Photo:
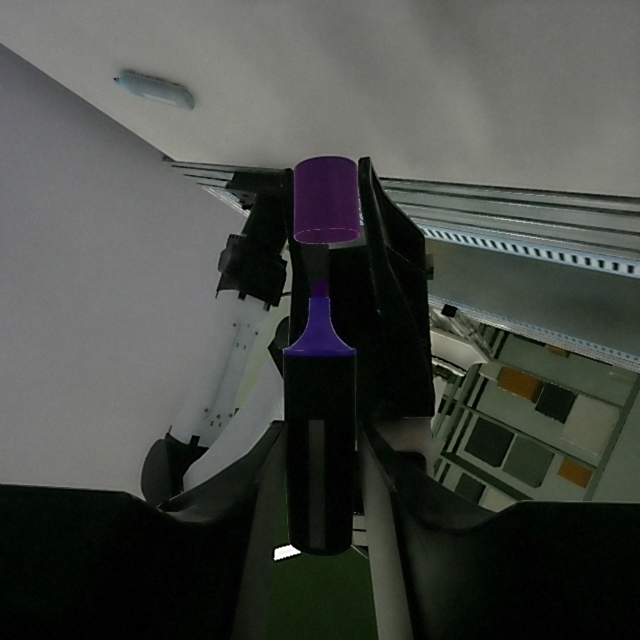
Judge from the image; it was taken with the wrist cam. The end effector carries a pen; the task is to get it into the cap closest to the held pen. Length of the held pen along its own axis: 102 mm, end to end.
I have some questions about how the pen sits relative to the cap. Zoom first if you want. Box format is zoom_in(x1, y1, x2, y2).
zoom_in(230, 180, 420, 370)
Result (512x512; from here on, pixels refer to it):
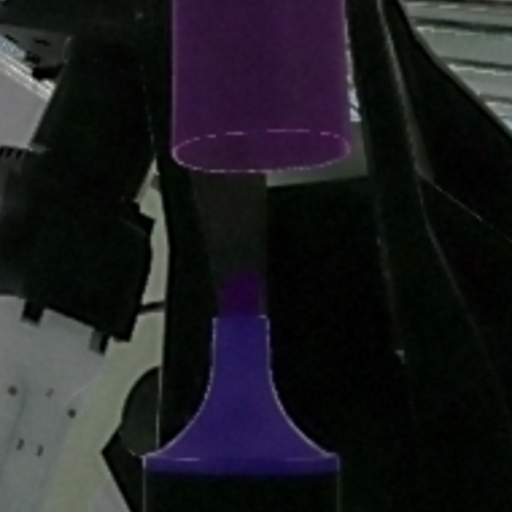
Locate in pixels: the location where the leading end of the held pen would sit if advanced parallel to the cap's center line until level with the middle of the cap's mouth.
(239, 134)
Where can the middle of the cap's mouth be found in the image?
(261, 152)
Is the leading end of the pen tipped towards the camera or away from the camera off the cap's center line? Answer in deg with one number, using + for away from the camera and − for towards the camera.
-10
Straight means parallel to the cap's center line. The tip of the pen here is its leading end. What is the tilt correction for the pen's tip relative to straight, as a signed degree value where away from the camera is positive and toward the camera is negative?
+10°
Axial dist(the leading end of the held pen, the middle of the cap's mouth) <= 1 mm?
no
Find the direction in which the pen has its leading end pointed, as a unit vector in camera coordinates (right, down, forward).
[0.00, -1.00, -0.01]
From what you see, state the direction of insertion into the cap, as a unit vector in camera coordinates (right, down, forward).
[-0.02, -0.99, 0.16]
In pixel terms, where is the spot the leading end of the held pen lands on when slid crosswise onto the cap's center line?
(264, 281)
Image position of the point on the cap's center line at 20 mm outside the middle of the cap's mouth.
(264, 282)
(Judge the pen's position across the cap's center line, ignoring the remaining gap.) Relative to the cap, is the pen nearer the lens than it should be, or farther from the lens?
Nearer
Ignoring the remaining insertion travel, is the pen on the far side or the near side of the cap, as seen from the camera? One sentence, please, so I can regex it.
It is on the near side.
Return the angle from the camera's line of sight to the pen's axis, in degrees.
85°
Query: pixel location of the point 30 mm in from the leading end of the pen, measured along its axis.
(242, 484)
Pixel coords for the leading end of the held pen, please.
(241, 269)
